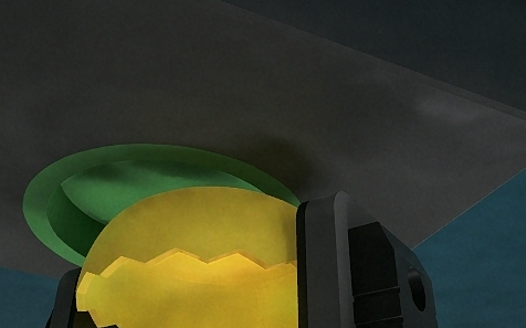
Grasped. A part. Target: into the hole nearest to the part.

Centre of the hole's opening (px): [168, 228]
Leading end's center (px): [218, 224]
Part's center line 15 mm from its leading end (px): [214, 300]
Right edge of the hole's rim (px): [284, 239]
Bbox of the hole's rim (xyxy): [46, 160, 285, 279]
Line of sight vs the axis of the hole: 61°
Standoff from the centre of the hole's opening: 7.4 mm
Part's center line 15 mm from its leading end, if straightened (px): [213, 298]
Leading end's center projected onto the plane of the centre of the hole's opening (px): [221, 191]
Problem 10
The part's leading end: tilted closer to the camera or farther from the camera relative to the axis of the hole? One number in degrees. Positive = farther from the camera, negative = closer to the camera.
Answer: -4
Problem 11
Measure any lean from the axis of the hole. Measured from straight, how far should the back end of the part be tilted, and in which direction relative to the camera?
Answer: 4°, toward the camera
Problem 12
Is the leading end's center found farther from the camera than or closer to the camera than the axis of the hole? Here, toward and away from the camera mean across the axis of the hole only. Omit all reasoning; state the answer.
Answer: Closer
